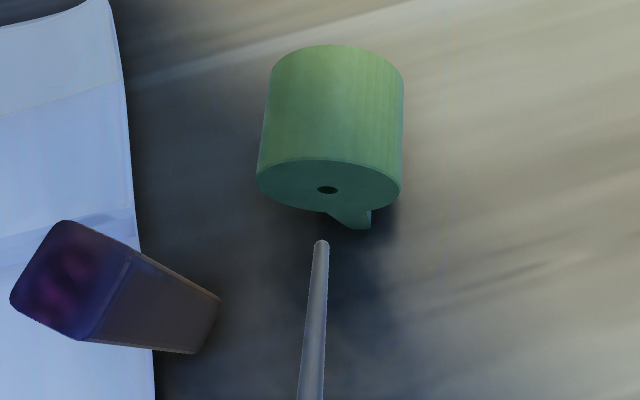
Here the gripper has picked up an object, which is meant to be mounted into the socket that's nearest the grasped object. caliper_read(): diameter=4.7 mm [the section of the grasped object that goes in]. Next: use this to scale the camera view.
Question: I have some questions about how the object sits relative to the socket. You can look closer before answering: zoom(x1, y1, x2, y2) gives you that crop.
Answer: zoom(180, 140, 430, 390)
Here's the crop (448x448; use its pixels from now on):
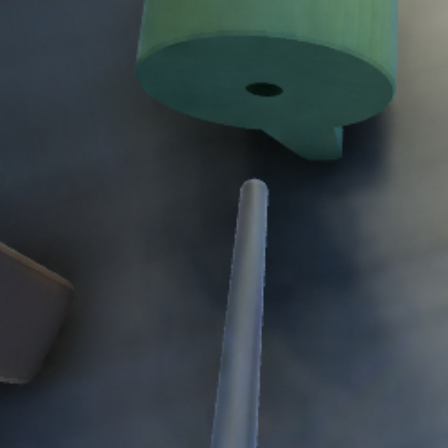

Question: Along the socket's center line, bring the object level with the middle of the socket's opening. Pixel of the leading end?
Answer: (264, 68)

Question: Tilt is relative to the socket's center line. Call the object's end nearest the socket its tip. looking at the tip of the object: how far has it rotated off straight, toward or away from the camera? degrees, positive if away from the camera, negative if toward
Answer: +10°

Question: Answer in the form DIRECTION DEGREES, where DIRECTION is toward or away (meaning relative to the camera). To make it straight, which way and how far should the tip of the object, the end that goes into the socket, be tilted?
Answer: toward 10

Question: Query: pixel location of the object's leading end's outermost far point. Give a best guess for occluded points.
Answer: (254, 186)

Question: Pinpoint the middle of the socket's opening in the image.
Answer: (264, 89)

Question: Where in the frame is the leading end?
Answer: (255, 180)

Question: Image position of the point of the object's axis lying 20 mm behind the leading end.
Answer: (244, 314)

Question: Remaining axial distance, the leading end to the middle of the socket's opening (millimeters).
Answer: 18.0 mm

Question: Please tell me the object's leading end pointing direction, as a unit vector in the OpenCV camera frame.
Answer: [0.07, -0.86, 0.50]

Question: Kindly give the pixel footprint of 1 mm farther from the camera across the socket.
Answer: 2.2

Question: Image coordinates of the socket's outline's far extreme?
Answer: (263, 96)

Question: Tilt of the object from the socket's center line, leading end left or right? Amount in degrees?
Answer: 0°

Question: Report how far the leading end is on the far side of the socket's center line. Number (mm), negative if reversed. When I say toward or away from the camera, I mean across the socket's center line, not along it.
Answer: -9.3

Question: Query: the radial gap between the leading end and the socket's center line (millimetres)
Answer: 9.3
